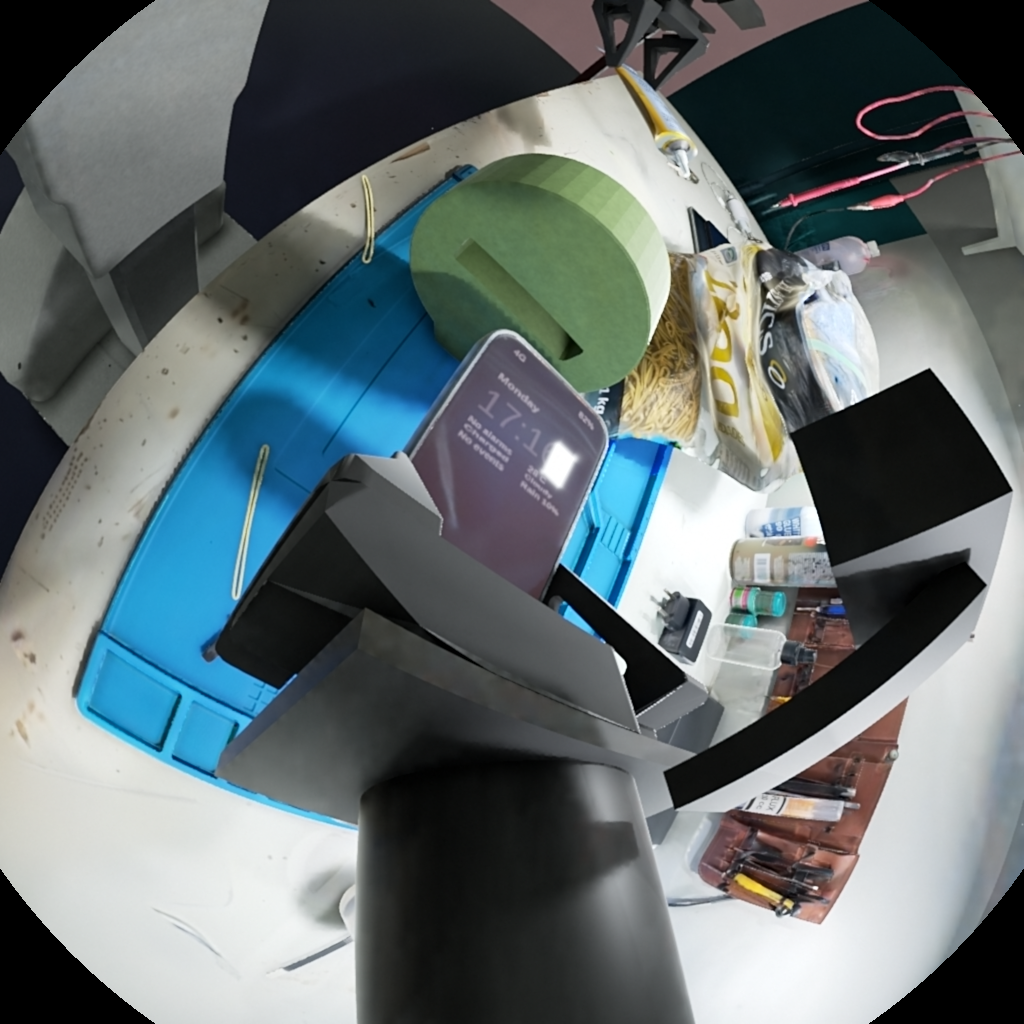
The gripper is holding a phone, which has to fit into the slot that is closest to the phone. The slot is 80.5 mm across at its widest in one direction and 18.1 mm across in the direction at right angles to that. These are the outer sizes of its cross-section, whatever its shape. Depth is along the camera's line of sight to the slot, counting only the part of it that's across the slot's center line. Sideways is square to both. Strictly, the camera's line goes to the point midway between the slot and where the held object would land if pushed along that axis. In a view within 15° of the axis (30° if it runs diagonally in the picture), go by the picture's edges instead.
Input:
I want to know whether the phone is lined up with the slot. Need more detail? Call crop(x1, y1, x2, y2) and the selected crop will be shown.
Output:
crop(250, 20, 810, 580)
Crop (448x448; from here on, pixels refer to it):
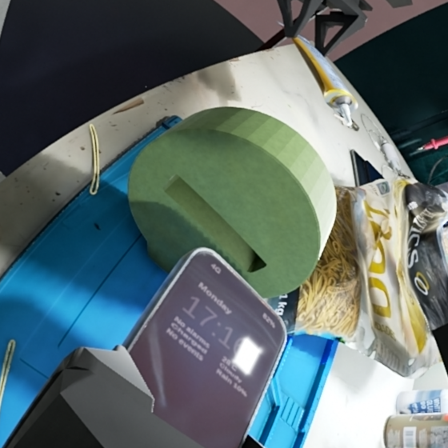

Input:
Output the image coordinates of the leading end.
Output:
(244,288)

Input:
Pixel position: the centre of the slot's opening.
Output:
(215,225)

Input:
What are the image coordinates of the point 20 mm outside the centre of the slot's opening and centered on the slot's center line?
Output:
(200,245)

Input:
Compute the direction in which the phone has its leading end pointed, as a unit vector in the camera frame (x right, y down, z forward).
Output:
[0.42, -0.84, 0.35]

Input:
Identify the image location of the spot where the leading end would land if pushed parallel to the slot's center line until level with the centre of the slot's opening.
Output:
(264,252)

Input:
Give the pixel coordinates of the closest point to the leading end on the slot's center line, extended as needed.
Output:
(190,258)

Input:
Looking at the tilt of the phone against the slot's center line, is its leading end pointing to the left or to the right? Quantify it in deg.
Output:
1 deg left

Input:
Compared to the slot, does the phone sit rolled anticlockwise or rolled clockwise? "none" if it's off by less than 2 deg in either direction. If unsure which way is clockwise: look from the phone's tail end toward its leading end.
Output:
none
